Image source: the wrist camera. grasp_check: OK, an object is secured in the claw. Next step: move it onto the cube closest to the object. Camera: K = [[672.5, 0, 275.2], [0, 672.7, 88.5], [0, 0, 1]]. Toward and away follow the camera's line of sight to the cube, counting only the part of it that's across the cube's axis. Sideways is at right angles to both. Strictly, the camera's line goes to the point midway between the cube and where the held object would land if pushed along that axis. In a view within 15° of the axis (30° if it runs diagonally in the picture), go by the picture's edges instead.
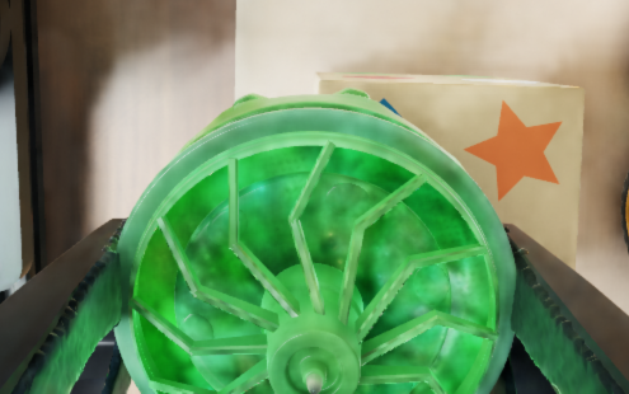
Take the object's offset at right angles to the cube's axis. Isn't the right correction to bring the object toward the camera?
No
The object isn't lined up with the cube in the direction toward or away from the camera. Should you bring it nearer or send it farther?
Farther
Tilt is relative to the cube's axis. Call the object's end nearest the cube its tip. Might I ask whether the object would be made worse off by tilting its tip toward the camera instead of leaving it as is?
Yes
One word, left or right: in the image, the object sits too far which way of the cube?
left
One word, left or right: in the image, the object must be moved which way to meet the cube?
right
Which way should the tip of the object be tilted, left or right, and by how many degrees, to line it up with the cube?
Left, 3 degrees
